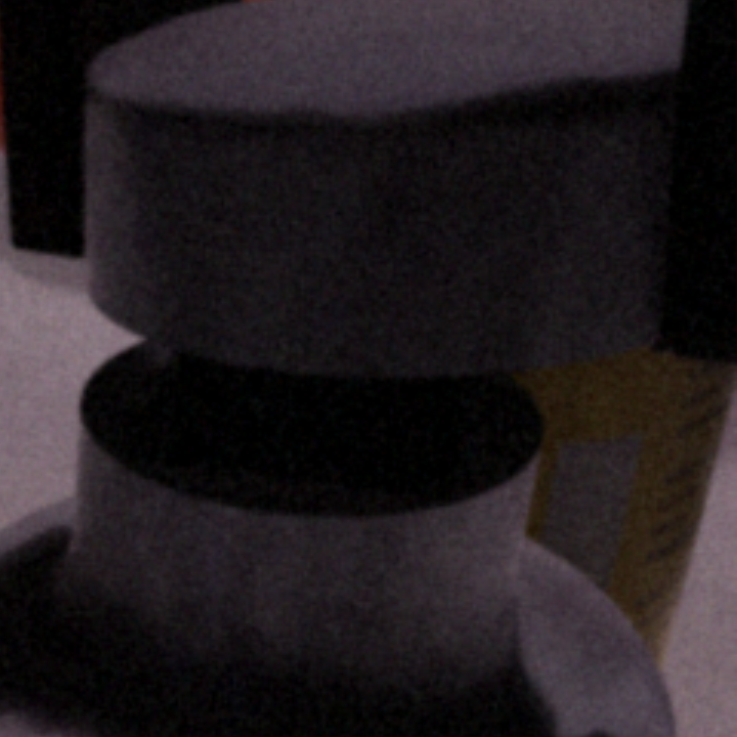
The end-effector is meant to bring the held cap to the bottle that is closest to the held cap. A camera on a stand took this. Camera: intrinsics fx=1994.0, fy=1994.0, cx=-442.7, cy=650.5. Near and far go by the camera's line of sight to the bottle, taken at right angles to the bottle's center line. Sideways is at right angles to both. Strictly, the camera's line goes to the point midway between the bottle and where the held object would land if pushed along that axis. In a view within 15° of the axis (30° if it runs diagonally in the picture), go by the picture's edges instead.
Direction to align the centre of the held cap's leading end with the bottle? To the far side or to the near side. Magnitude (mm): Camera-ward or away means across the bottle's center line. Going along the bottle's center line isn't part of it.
far side, 2.5 mm
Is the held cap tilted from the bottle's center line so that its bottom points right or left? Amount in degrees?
right, 4°
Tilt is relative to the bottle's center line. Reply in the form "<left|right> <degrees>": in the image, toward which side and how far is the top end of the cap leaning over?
left 4
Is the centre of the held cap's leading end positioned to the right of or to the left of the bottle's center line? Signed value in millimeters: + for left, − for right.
-4.4
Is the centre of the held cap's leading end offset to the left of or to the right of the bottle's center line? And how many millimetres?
right, 4.4 mm
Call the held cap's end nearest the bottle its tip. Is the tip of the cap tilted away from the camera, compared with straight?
No
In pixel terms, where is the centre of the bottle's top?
[304, 408]
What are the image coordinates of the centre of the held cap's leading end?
[393, 268]
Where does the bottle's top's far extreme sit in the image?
[319, 317]
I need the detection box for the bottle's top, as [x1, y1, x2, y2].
[81, 318, 543, 516]
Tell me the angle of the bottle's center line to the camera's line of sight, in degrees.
63°
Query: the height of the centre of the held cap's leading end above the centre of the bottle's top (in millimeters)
11.9 mm
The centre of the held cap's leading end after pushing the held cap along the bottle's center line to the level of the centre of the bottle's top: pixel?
[369, 430]
